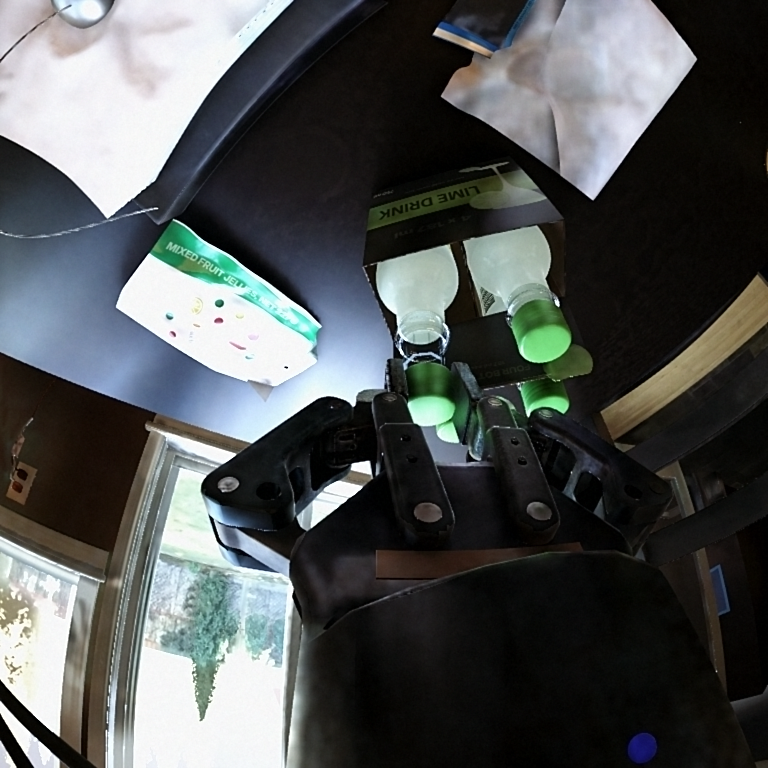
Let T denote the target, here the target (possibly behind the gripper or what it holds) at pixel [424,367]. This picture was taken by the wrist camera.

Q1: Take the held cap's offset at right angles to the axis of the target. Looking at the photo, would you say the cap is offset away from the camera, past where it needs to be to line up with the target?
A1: Yes
